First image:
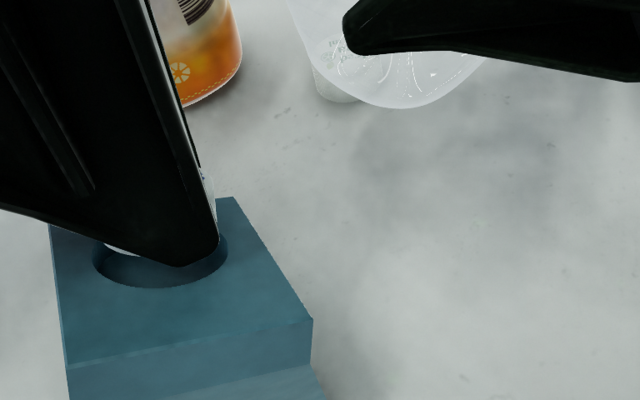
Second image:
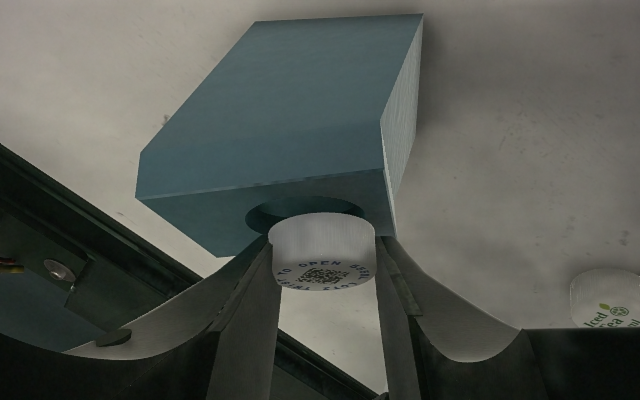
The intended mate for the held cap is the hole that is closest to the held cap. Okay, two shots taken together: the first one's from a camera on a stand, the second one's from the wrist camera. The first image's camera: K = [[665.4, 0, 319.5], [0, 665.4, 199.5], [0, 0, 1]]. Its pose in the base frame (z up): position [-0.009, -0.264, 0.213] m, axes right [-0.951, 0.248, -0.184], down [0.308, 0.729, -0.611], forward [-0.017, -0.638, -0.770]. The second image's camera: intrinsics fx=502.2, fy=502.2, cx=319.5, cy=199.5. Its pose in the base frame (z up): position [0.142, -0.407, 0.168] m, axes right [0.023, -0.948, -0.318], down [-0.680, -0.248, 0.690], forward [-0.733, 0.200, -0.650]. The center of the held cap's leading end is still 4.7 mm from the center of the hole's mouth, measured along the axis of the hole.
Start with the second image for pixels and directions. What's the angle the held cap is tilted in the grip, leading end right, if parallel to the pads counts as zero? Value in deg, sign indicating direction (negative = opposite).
-1
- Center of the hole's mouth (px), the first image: (161, 249)
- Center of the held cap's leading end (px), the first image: (159, 226)
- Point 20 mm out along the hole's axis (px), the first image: (158, 180)
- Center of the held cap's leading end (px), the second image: (321, 234)
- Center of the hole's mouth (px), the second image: (305, 220)
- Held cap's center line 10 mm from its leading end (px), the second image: (322, 268)
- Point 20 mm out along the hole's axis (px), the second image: (307, 288)
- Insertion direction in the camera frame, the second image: [-0.04, -0.92, 0.40]
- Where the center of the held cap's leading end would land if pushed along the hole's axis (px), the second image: (320, 219)
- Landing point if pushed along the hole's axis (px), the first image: (159, 241)
